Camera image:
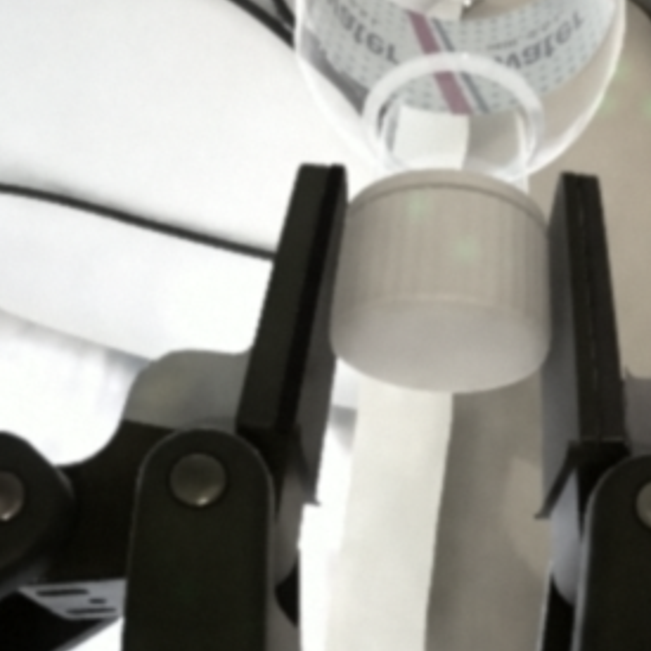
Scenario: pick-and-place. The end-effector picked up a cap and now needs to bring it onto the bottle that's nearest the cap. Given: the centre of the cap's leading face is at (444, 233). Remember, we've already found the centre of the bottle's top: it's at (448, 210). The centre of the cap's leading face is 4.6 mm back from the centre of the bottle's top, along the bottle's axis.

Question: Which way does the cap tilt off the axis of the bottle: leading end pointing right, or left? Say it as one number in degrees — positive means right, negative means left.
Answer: 0.1
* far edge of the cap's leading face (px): (442, 285)
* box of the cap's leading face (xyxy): [343, 168, 546, 285]
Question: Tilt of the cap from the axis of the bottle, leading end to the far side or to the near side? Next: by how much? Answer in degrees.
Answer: near side, 5.0 degrees
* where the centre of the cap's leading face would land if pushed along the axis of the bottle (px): (445, 208)
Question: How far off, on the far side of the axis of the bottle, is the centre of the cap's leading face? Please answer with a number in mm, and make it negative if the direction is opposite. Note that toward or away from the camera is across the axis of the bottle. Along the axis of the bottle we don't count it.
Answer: -0.6
